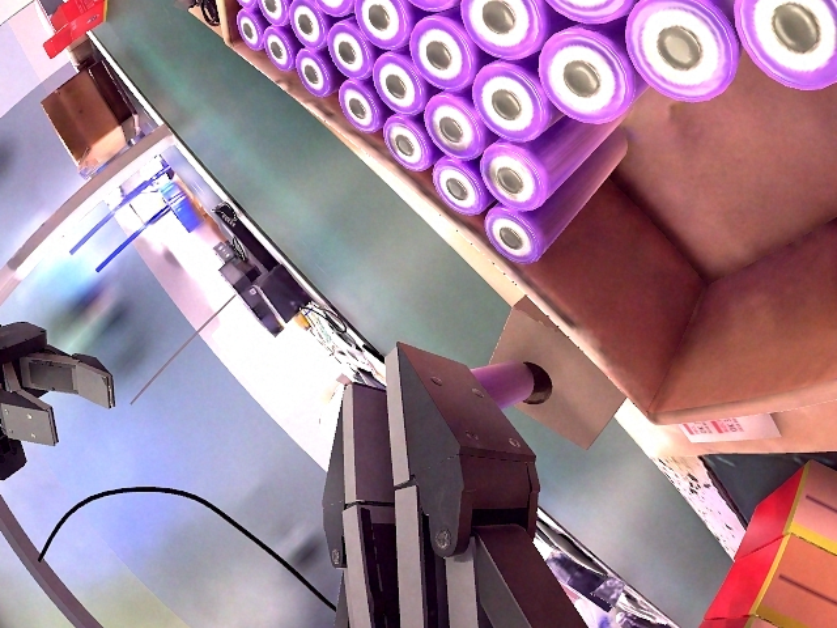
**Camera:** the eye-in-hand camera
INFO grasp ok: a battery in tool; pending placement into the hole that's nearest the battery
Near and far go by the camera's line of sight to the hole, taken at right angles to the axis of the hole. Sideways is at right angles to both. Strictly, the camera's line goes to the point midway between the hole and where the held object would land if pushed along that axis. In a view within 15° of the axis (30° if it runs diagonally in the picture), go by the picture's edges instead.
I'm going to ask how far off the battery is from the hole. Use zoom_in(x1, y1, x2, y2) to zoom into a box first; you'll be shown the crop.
zoom_in(450, 300, 590, 440)
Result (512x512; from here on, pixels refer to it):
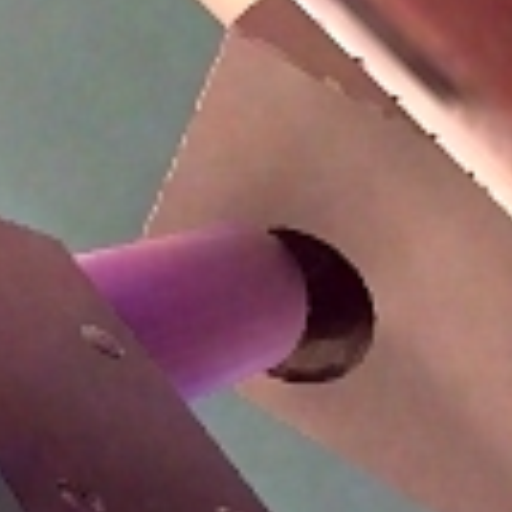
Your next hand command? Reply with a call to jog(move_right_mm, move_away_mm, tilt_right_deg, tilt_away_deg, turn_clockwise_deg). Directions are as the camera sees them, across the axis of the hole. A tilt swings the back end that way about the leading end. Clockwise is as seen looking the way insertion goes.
jog(5.3, 1.2, 16, 14, 0)
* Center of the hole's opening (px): (289, 307)
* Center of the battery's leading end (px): (242, 297)
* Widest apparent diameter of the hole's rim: 180 px
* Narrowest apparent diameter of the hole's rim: 144 px
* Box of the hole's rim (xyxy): [207, 227, 374, 384]
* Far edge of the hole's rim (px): (246, 363)
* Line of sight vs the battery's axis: 30°
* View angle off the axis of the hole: 38°
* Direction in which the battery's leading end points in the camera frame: [0.67, -0.01, 0.74]
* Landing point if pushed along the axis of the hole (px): (260, 275)
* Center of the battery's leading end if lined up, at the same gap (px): (273, 330)
